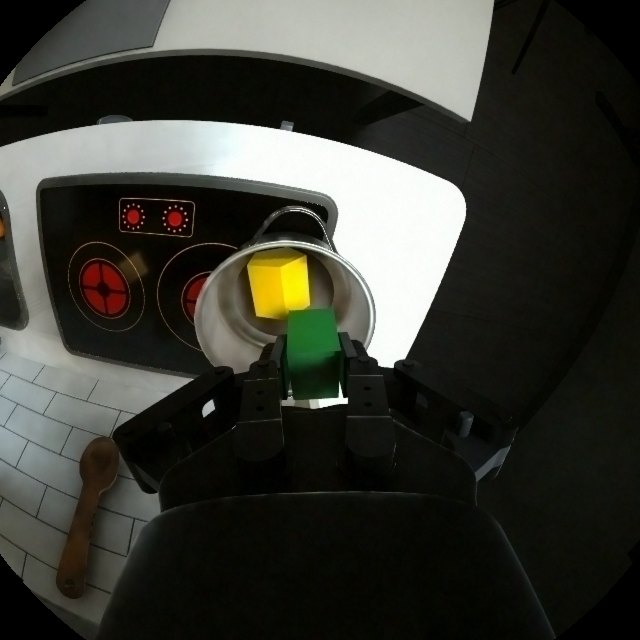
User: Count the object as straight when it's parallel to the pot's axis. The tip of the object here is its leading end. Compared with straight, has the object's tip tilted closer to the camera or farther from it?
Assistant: Closer to the camera.
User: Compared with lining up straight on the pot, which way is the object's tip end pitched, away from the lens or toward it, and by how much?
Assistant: Toward the lens, 4°
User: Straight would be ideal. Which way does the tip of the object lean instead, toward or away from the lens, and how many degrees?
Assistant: Toward the lens, 4°
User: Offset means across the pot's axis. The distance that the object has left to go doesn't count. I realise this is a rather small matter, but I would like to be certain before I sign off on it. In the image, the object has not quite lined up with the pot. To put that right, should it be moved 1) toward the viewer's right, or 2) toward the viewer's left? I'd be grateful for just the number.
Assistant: 2
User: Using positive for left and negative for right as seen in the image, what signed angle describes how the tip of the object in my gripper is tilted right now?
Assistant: -4°
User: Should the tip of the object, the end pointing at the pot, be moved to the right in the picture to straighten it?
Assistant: No
